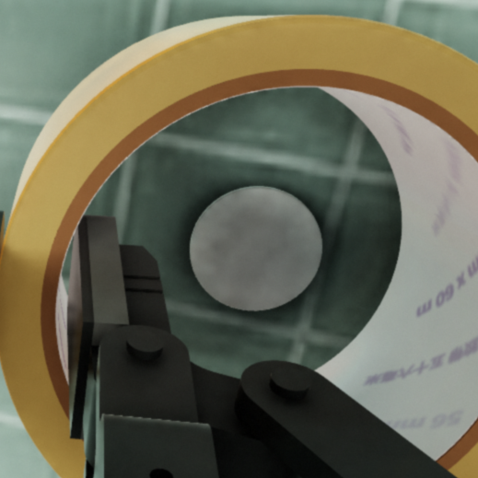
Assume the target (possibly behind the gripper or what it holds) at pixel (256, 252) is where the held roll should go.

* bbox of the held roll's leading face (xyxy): [11, 17, 453, 437]

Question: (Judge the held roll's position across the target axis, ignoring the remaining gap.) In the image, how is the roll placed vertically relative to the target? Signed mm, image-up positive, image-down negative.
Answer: +3.4 mm

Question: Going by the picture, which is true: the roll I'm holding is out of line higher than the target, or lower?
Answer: higher

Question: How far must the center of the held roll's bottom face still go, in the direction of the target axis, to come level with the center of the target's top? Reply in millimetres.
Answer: Can't tell exactly from nearly end-on: roughly 0 to 11 mm. A look from the side would help.

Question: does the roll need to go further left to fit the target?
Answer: no

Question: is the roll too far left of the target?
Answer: yes
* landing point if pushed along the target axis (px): [224, 236]

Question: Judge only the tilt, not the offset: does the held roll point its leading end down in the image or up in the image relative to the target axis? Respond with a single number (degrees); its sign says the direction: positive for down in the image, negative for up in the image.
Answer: 0
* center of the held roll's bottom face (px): [226, 240]
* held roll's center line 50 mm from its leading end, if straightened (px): [246, 306]
